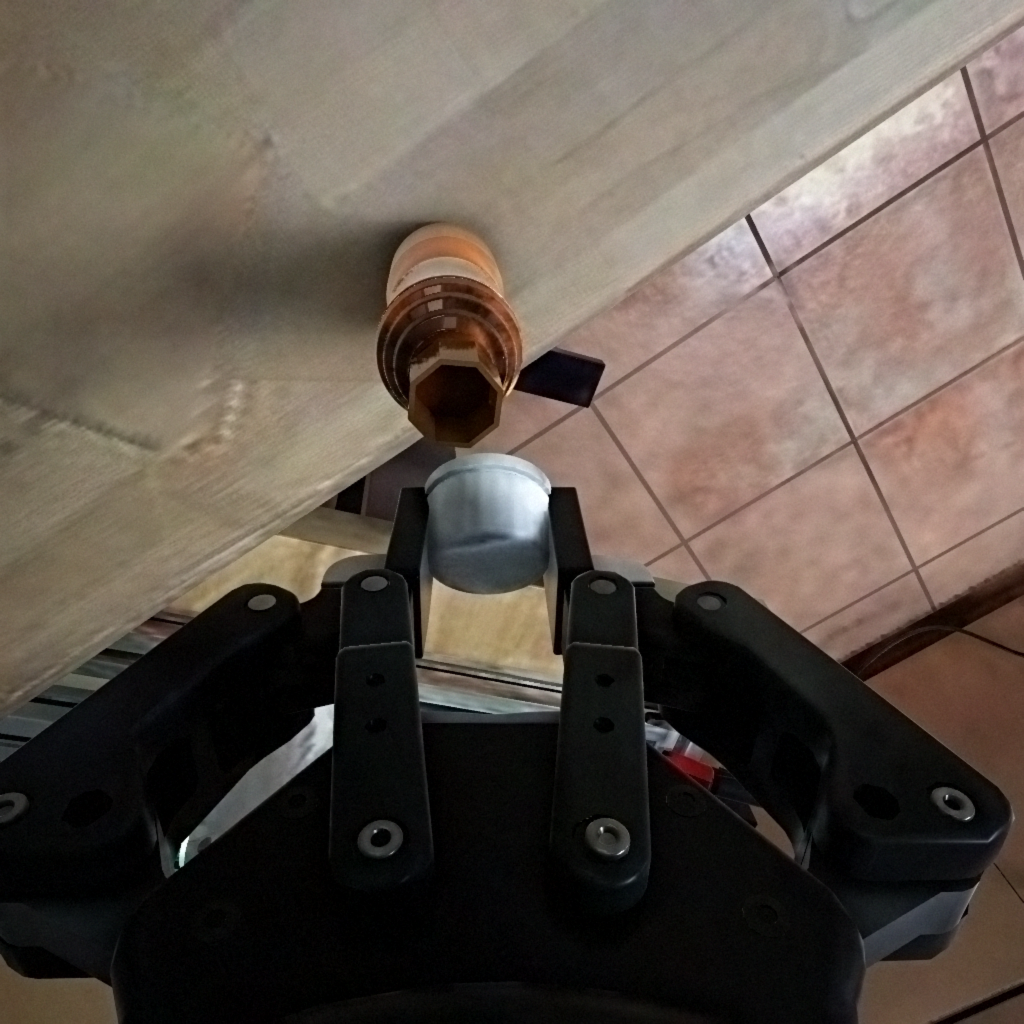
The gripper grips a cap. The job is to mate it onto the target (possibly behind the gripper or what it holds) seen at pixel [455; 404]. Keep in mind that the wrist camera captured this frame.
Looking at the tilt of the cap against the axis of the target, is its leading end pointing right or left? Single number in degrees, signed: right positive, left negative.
7
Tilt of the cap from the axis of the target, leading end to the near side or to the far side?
near side
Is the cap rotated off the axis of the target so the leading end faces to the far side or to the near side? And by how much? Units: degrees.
near side, 25°
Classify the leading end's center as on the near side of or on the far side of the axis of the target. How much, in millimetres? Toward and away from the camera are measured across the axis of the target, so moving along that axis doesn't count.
far side, 15.4 mm
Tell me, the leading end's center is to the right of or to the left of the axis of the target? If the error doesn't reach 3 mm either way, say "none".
right
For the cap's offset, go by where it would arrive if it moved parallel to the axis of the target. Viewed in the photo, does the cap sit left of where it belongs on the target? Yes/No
No
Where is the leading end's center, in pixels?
(488, 492)
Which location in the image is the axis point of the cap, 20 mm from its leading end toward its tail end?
(488, 566)
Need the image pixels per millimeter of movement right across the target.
4.1
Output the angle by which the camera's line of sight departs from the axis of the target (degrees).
22°
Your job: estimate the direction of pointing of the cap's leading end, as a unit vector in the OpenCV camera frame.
[-0.02, -0.81, 0.58]
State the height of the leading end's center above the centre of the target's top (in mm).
18.7 mm
